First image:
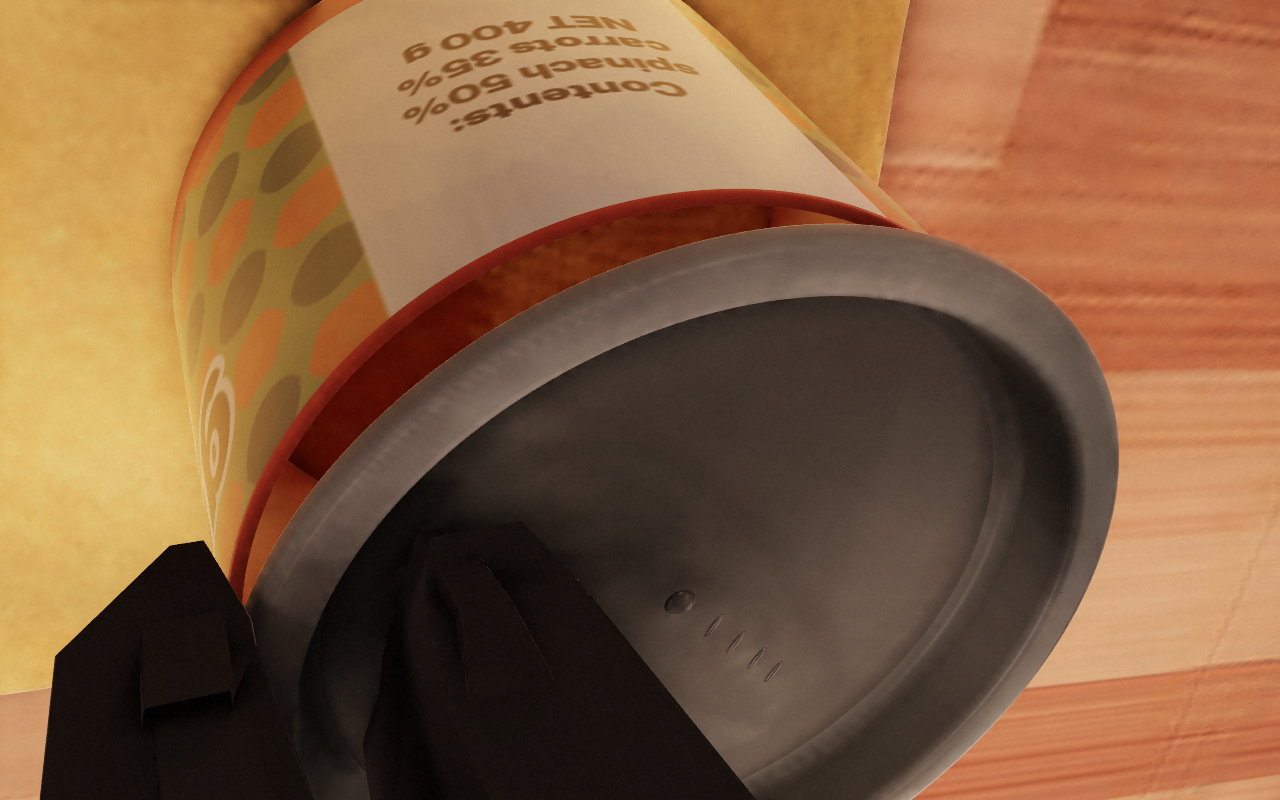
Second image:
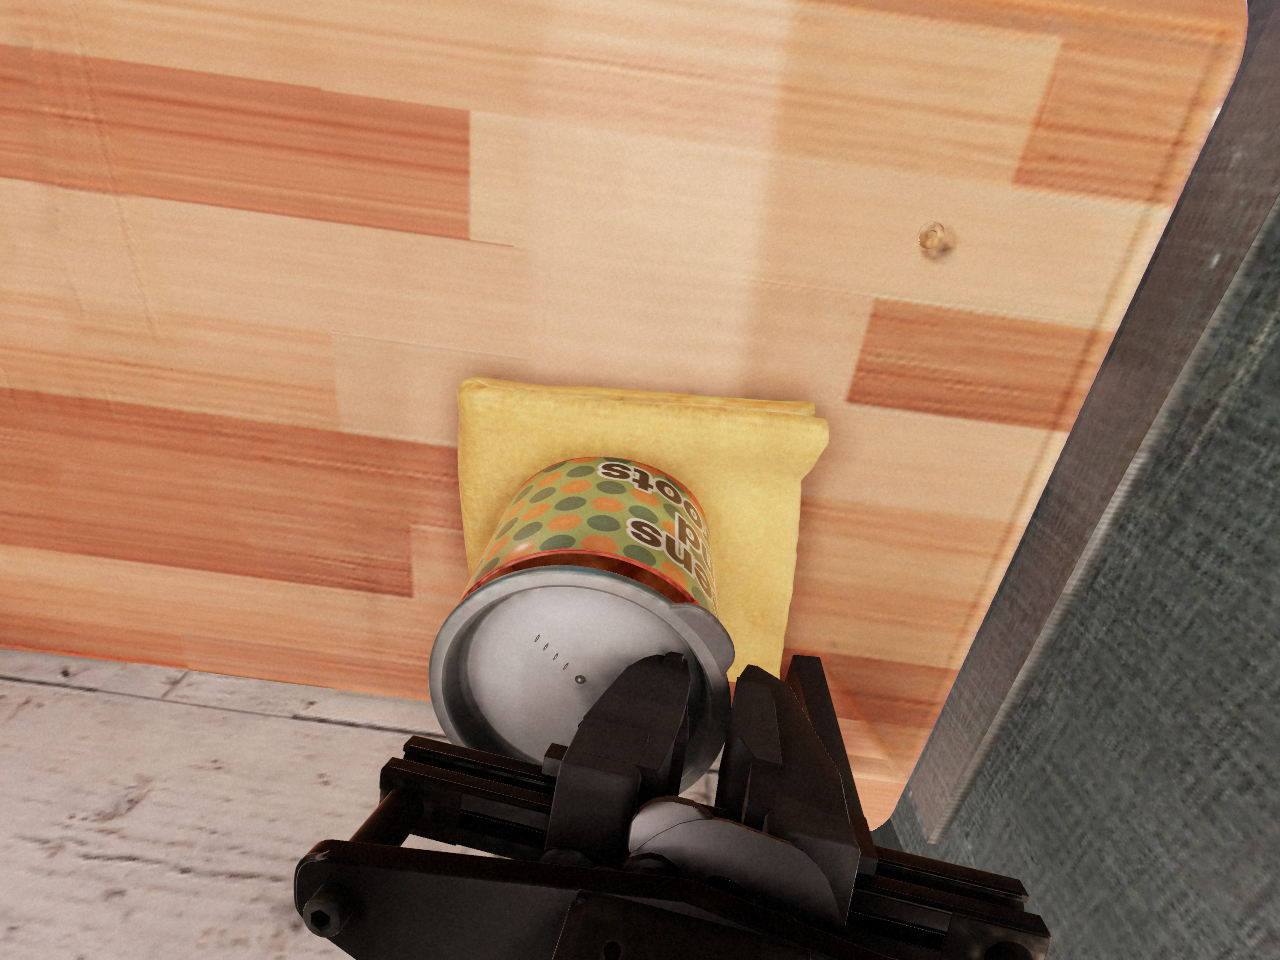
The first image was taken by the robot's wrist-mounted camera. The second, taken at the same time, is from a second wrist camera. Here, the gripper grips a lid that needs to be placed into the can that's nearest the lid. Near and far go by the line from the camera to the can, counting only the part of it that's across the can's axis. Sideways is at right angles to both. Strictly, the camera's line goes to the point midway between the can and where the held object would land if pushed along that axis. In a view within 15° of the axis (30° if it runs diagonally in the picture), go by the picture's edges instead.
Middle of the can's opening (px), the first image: (660, 575)
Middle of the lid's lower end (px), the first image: (676, 586)
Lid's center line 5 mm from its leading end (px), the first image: (703, 633)
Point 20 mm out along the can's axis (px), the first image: (762, 769)
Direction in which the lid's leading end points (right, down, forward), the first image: [-0.37, -0.58, 0.72]
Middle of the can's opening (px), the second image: (583, 667)
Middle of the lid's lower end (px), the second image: (581, 683)
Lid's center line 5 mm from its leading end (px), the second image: (577, 698)
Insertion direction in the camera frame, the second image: [0.05, -0.43, 0.90]
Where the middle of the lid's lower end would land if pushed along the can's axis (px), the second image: (583, 672)
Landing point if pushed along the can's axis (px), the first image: (662, 558)
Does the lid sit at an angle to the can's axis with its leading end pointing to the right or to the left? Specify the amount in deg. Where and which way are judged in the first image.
Left, 1.3 degrees
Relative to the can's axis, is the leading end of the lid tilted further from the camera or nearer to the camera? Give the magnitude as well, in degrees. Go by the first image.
Nearer, 4.9 degrees
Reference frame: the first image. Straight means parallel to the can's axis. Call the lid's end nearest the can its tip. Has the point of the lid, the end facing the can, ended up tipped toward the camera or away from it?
Toward the camera
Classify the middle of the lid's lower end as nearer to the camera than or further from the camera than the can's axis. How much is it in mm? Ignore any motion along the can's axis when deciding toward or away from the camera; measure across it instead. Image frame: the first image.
Nearer, 1.5 mm
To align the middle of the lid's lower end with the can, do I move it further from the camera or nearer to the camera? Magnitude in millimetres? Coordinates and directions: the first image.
Further, 1.5 mm
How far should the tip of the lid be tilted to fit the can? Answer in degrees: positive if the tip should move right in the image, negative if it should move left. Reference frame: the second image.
-3.8°
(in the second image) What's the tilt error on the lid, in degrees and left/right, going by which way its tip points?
3.8° right
